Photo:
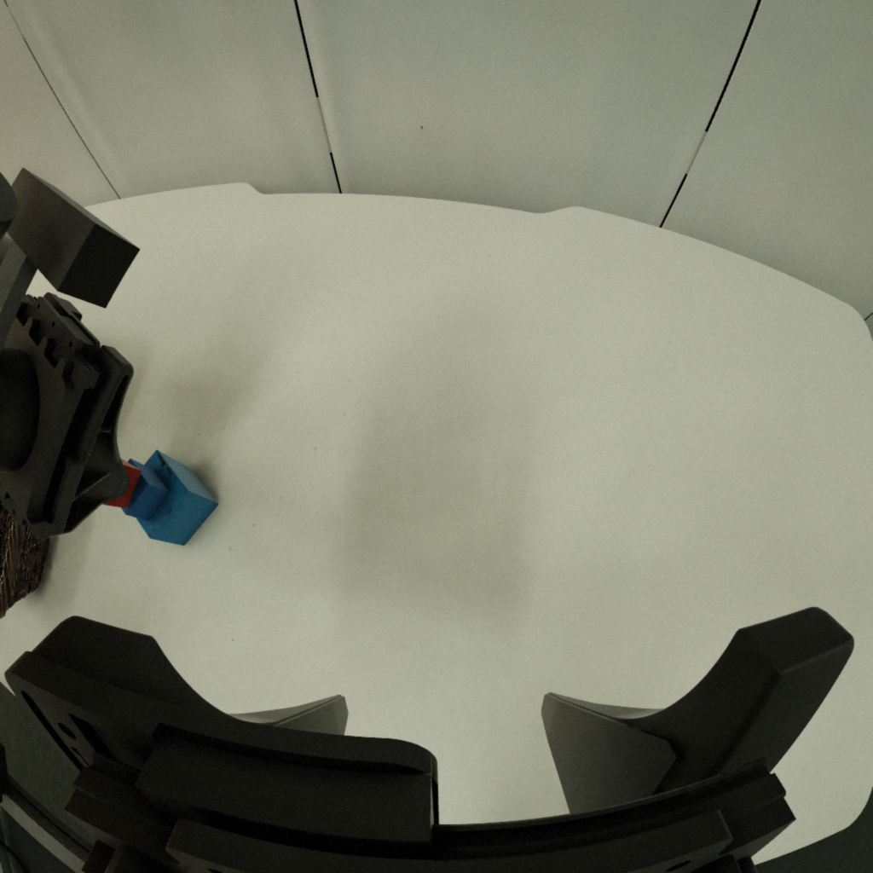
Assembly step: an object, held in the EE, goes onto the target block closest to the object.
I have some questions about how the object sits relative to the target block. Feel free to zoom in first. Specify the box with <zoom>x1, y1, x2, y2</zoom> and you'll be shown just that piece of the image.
<zoom>70, 440, 190, 560</zoom>
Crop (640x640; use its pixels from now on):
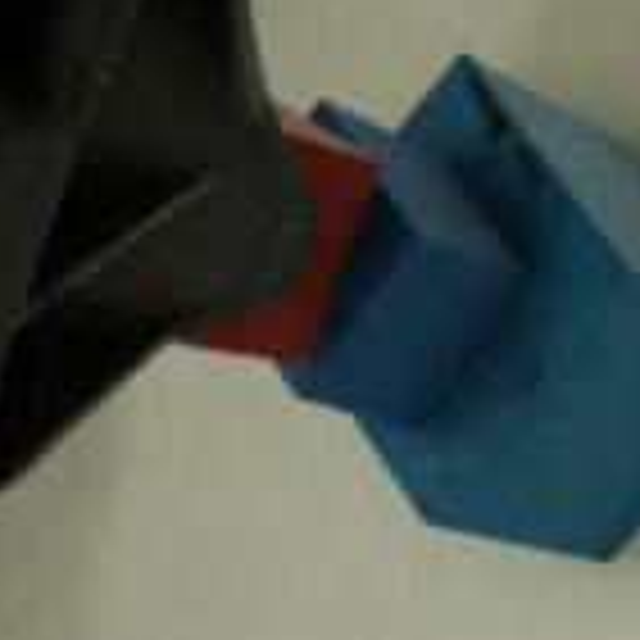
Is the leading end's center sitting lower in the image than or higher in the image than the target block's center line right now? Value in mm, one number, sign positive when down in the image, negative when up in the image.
-1.3
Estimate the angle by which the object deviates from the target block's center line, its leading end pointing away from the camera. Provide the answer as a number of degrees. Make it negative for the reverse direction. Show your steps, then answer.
If it were straight, the object would be seen about 45° from end-on
It's seen about 36° from end-on
Its back end leans 45 - 36 = 9° closer to the camera, so its leading end points farther from the camera
Answer: 9
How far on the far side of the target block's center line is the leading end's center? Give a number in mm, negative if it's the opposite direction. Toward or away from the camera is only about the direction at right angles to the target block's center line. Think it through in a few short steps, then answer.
Leading end at (270, 220), target block at (305, 244)
Gap along the axis ≈ 5.0 mm
Pushed straight on, it lands at (293, 229)
Its miss has a component of 15.9 px farther from the camera
Scale that way ≈ 5.08 px/mm
Offset = 15.9 / 5.08 = 3.1 mm
Answer: 3.1
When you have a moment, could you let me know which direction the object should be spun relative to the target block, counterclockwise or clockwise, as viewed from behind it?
Clockwise
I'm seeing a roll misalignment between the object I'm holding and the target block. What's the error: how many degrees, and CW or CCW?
18° CCW
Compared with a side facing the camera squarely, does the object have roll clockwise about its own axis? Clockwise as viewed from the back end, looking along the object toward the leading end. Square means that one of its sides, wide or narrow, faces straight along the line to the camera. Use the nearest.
yes
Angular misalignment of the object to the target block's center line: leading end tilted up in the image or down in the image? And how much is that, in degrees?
up, 5°
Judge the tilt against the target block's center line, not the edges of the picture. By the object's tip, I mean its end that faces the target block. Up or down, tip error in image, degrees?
Up 5°
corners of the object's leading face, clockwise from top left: (241, 78), (384, 164), (305, 366), (164, 273)
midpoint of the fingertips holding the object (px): (228, 169)
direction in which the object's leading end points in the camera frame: [-0.11, 0.23, 0.97]
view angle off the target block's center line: 44°
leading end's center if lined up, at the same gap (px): (282, 235)
